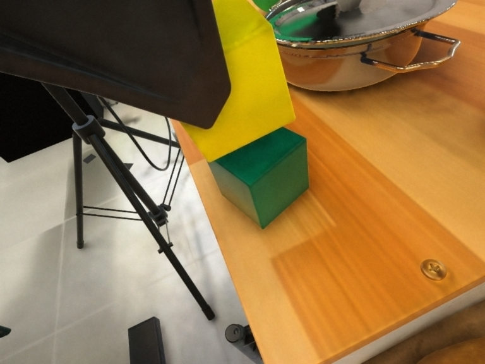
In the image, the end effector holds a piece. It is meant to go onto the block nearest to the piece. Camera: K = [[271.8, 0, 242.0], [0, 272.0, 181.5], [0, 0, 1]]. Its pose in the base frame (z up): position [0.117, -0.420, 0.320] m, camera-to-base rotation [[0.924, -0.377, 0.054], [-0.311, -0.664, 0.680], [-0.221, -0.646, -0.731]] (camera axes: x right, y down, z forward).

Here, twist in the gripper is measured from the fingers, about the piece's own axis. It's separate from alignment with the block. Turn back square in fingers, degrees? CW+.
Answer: -10°

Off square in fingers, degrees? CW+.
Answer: +10°

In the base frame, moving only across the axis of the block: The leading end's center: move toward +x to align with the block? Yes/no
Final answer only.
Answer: yes

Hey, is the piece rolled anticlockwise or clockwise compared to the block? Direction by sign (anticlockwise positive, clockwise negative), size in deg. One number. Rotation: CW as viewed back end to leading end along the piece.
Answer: -24

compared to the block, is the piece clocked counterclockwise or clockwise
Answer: clockwise

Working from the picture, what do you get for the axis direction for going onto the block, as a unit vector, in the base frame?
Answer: [0.00, 0.00, -1.00]

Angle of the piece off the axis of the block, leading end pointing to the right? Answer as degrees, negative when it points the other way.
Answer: 8

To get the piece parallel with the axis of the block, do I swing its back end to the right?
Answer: yes

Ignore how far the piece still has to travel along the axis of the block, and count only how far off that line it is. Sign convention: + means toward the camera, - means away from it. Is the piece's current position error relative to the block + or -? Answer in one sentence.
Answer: The error is +.

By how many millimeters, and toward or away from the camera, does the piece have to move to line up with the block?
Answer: 1 mm away from the camera.

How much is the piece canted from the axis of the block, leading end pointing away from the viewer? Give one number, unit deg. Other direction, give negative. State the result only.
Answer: 5

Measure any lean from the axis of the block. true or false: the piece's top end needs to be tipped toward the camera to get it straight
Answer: false

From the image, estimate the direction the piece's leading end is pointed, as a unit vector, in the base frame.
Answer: [0.15, 0.06, -0.99]

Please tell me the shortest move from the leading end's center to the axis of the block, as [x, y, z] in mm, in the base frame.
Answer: [2.1, 1.0, 0.0]

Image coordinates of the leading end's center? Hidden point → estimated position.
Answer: (238, 115)

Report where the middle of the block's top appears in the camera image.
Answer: (252, 143)

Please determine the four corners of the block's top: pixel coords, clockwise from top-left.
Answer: (200, 149), (255, 111), (308, 137), (248, 185)

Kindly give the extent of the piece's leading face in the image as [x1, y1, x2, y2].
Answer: [192, 74, 297, 164]

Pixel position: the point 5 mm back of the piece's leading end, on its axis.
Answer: (233, 103)

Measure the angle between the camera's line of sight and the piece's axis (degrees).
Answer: 52°

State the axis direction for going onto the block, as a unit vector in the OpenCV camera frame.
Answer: [0.22, 0.65, 0.73]

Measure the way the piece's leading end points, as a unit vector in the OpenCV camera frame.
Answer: [0.34, 0.54, 0.77]

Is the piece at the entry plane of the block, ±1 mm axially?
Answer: no

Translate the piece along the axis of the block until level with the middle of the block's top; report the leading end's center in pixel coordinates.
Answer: (247, 147)

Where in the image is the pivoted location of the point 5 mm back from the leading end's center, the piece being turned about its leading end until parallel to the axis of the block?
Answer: (235, 102)
